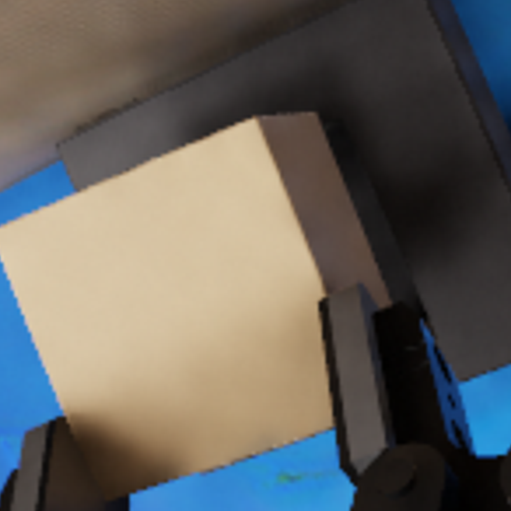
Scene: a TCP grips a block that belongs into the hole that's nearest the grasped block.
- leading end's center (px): [248, 273]
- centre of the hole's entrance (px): [283, 272]
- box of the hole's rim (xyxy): [137, 116, 437, 417]
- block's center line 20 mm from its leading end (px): [222, 290]
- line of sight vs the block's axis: 16.3°
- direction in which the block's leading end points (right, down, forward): [0.23, -0.12, 0.97]
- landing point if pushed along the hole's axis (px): [276, 257]
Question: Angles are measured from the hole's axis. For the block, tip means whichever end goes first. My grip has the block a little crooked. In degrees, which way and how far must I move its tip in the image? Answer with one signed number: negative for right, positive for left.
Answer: -3.8°
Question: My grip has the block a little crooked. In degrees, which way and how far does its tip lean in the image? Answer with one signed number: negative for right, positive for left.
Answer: 3.8°
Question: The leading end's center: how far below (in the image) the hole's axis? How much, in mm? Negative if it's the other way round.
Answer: -3.3
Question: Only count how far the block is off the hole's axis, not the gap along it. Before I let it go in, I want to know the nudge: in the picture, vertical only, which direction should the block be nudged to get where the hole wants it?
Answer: Down
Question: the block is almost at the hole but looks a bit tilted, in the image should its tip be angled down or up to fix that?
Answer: its tip should be angled up.
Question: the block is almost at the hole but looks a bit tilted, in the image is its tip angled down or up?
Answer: its tip is angled down.
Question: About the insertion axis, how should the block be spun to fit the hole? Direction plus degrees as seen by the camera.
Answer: CCW 1.7°
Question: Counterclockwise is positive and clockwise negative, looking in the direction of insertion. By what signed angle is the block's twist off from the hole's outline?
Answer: -1.7°
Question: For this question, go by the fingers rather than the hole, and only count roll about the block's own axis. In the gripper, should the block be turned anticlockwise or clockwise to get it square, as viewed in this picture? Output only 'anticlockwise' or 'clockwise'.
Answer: anticlockwise
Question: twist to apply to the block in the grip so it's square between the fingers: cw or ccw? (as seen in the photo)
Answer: ccw
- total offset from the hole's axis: 3.7 mm
